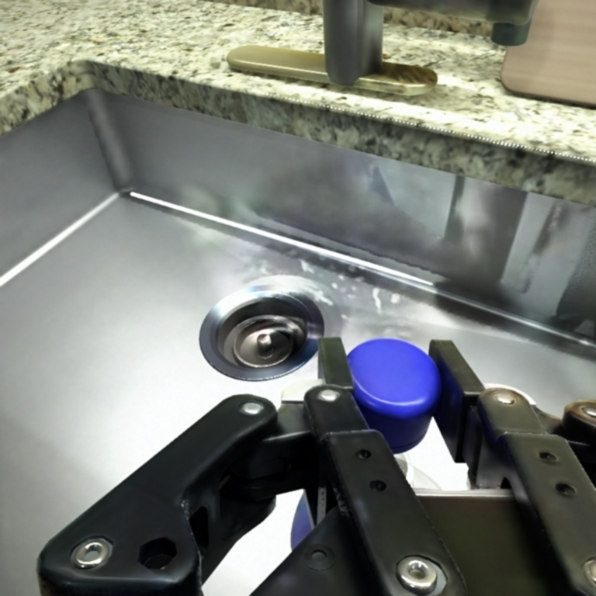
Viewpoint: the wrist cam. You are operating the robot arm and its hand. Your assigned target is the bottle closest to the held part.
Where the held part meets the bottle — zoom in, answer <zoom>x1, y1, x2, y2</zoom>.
<zoom>280, 350, 480, 550</zoom>
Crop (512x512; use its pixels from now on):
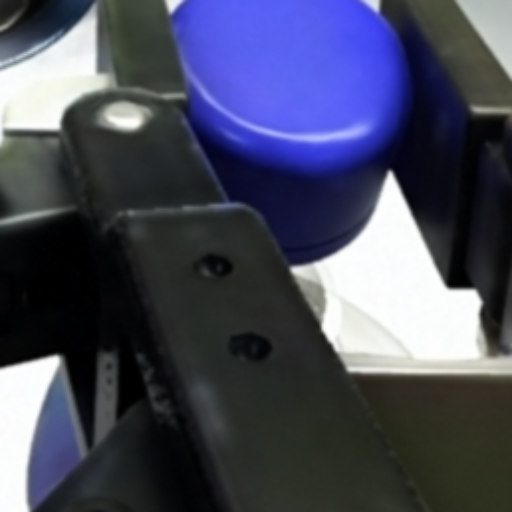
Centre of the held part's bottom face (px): [261, 163]
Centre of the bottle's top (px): [249, 297]
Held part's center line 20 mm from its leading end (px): [284, 63]
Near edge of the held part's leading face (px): [254, 267]
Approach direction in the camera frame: [0.08, 0.69, 0.72]
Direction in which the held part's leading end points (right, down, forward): [-0.03, 0.73, 0.68]
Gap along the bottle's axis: 31.7 mm
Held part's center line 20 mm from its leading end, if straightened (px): [268, 72]
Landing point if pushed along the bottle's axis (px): [252, 280]
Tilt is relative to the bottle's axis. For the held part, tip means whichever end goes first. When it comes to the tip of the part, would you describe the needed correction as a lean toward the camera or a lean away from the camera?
Away
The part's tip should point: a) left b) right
b
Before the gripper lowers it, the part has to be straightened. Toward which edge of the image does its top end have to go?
Left
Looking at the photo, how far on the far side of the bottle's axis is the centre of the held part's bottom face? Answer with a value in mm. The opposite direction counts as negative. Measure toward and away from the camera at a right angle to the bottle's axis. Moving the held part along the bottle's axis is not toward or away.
2.7
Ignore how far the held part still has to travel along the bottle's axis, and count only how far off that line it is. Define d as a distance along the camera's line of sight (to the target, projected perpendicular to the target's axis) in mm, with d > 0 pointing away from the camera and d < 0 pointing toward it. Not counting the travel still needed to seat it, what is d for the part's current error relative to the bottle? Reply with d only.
2.7
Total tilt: 7°
